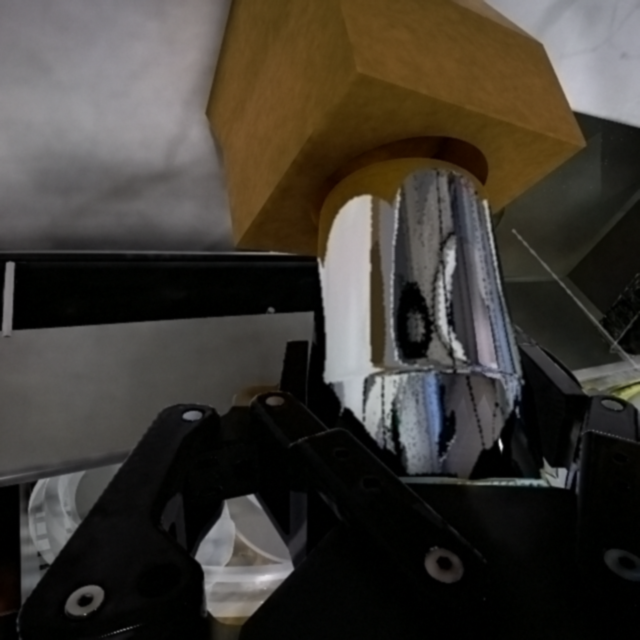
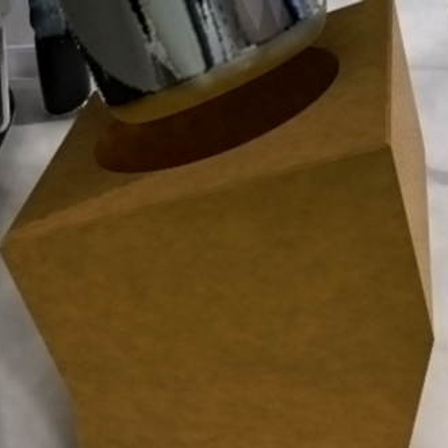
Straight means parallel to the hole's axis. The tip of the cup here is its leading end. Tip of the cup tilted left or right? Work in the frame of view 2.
Right

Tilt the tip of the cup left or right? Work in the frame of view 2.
Left

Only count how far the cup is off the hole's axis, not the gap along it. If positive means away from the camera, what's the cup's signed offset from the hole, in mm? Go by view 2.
+1.8 mm

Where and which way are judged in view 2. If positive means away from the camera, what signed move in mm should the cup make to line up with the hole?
-1.8 mm

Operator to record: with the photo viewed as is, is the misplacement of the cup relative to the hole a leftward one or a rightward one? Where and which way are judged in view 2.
Rightward

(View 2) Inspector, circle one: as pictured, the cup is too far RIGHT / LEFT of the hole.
Right

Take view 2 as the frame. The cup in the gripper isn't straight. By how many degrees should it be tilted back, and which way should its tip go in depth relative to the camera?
10°, tip away from the camera
